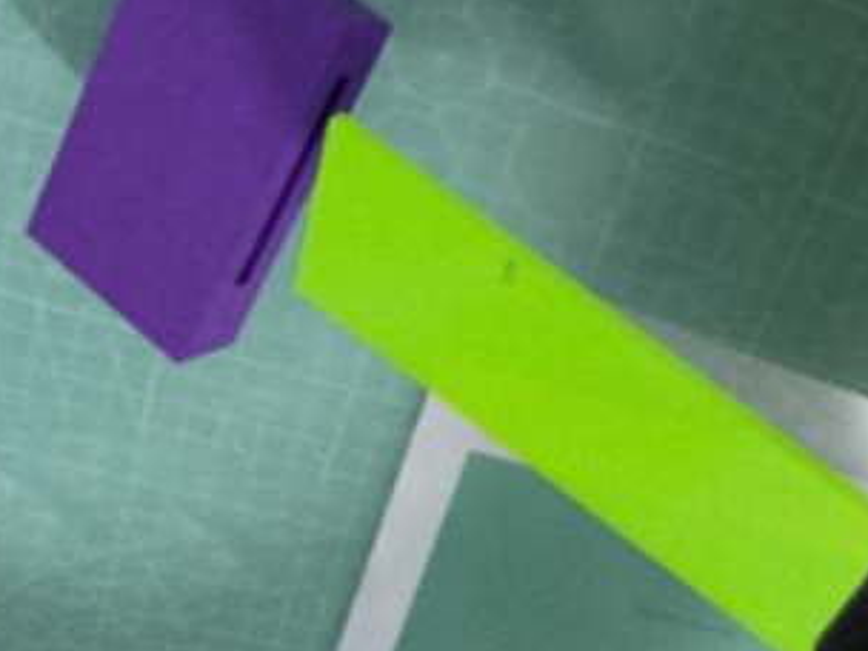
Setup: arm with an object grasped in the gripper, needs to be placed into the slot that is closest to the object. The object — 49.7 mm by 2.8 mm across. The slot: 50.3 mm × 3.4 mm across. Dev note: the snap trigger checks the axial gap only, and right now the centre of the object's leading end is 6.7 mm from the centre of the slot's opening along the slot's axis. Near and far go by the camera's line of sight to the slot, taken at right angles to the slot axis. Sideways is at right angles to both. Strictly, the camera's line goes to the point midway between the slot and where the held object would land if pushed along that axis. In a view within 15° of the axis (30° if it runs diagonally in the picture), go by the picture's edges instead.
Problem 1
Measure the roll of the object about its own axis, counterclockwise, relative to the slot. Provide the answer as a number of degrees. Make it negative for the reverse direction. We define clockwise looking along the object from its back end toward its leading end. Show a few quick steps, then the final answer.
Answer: Across its leading end, its midline runs from [309, 210] to [320, 203]
Matched to the slot, that would run from [310, 208] to [319, 205]
So it's rolled about 22° counterclockwise
Final answer: 22

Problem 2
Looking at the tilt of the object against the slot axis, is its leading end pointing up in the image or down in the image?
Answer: down

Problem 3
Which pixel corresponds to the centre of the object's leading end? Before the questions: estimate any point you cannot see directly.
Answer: [315, 206]

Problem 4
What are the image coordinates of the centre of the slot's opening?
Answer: [290, 184]

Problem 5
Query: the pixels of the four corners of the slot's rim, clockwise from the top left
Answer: [338, 76], [351, 75], [246, 283], [233, 287]

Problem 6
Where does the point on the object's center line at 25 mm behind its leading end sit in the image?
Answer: [418, 283]

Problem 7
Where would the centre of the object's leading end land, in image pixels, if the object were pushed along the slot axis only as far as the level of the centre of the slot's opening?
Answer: [289, 185]
